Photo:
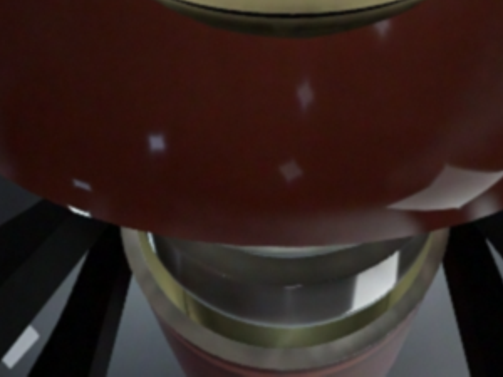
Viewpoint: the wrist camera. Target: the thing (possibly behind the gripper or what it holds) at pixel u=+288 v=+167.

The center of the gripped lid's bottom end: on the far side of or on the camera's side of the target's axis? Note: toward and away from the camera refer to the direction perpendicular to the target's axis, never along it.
Far side
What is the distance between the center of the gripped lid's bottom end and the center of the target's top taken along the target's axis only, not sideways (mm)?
8.5
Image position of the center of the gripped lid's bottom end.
(286, 167)
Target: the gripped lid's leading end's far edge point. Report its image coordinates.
(288, 52)
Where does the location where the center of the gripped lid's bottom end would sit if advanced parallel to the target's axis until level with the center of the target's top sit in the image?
(286, 139)
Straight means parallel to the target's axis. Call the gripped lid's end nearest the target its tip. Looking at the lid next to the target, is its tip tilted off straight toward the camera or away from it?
Its tip is tilted off toward the camera.
